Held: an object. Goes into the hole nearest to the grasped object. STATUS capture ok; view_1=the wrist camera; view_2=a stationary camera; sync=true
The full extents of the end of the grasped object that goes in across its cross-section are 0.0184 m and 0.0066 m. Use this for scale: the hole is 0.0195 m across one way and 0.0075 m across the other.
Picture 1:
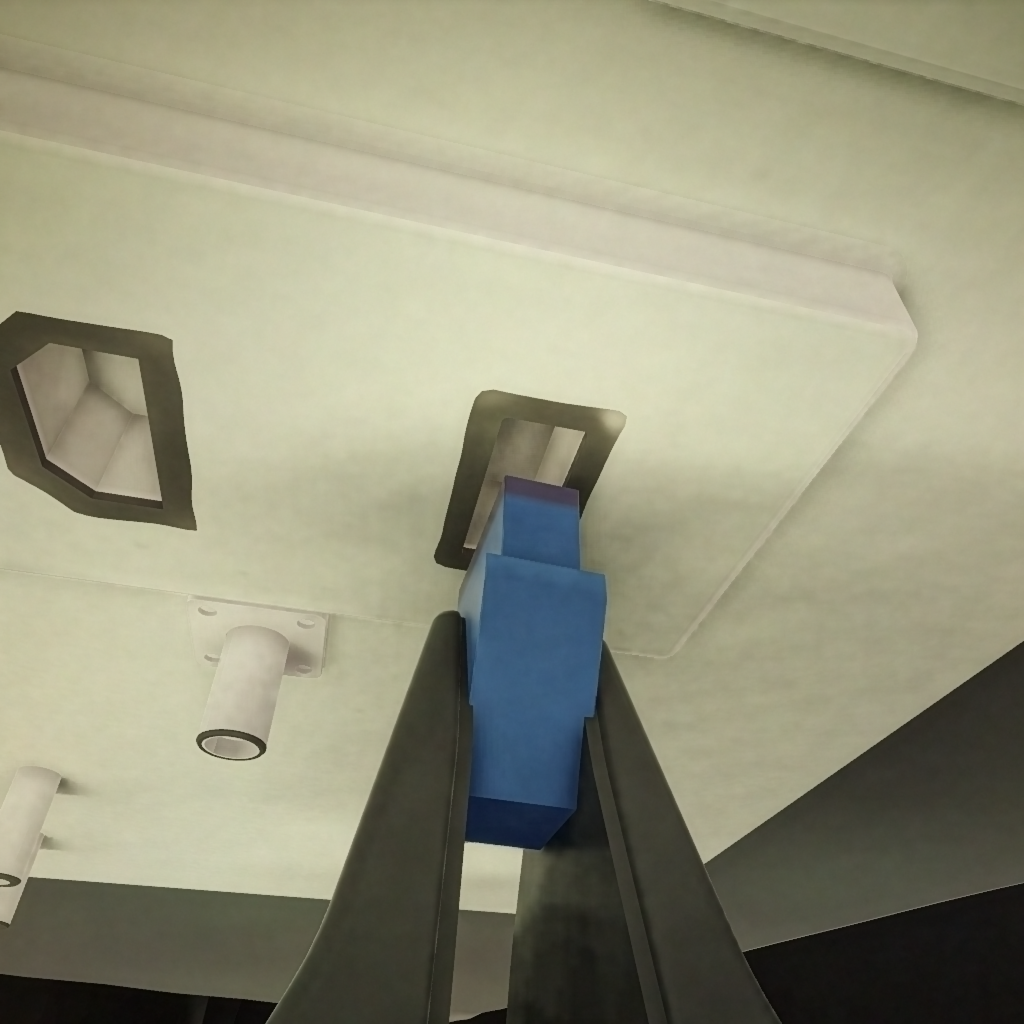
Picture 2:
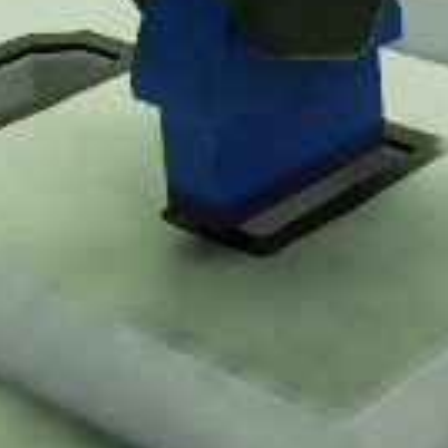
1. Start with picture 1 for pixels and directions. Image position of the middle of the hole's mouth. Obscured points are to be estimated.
x=518, y=499
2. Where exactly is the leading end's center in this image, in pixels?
x=513, y=544
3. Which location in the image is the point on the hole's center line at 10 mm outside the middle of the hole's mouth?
x=517, y=589
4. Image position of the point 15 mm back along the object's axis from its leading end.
x=508, y=690
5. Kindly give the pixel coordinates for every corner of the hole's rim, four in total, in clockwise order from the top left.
x=502, y=415, x=590, y=432, x=532, y=565, x=459, y=554
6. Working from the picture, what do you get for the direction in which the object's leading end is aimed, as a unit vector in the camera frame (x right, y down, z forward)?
[0.03, -0.77, 0.64]
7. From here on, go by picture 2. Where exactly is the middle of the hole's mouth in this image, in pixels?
x=311, y=179
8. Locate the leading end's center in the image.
x=280, y=176
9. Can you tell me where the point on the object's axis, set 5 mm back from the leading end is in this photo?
x=275, y=118
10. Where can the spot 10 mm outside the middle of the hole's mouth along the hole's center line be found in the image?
x=304, y=65
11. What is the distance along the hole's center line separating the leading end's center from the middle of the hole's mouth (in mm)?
2.1
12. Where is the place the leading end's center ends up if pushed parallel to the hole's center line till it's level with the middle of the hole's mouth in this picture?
x=281, y=199
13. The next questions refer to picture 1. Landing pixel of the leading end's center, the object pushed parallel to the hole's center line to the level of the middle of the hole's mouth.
x=514, y=527
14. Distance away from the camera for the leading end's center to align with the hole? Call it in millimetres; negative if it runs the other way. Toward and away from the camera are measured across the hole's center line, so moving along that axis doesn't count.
-4.1
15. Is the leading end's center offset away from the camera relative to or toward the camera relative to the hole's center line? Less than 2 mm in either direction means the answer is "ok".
Away
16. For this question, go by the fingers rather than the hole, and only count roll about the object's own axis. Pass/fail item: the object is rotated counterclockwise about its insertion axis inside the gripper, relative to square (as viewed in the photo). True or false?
False
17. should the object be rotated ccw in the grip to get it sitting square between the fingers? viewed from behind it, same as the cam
yes
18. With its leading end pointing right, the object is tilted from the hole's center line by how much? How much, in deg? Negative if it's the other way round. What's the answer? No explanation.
1
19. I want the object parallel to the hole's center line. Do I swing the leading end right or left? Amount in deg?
1° left
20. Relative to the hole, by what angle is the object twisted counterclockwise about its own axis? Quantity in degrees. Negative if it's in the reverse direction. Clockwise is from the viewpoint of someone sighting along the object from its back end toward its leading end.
-2
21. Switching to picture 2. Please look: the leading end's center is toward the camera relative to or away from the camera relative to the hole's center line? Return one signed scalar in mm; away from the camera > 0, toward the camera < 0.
-3.3
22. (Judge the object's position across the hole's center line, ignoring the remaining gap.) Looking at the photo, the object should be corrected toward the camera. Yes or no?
No
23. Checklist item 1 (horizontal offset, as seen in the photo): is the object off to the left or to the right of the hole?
Left
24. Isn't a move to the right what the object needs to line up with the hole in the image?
Yes
